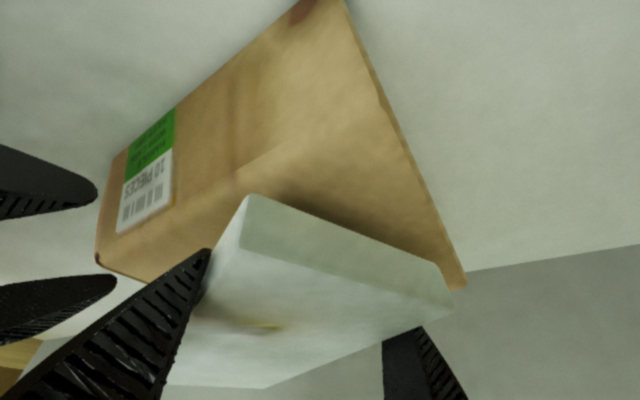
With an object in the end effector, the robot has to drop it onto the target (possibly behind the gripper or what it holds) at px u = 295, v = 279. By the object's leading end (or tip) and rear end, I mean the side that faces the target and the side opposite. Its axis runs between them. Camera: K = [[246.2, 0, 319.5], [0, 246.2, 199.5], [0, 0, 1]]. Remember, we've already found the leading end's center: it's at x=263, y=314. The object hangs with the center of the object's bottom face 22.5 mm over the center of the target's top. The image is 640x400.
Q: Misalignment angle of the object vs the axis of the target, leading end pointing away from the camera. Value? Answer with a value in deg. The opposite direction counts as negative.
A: 2
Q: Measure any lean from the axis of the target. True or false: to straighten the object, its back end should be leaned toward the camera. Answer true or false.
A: false
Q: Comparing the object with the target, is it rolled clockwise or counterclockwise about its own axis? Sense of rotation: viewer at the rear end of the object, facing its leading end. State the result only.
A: counterclockwise
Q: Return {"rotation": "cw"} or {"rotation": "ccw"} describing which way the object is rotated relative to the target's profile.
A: {"rotation": "ccw"}
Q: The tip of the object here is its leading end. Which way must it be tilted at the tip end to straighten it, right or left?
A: right
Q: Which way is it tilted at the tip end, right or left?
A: left
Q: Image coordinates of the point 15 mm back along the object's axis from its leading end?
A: x=260, y=342
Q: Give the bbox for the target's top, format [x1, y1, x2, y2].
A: [95, 112, 466, 331]
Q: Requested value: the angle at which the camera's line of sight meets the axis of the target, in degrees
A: 65
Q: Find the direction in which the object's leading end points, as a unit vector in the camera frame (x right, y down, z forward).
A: [-0.04, -0.71, 0.70]
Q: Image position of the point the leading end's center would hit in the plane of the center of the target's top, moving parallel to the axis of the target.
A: x=268, y=278
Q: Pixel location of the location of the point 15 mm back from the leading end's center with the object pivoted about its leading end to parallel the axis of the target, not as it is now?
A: x=259, y=343
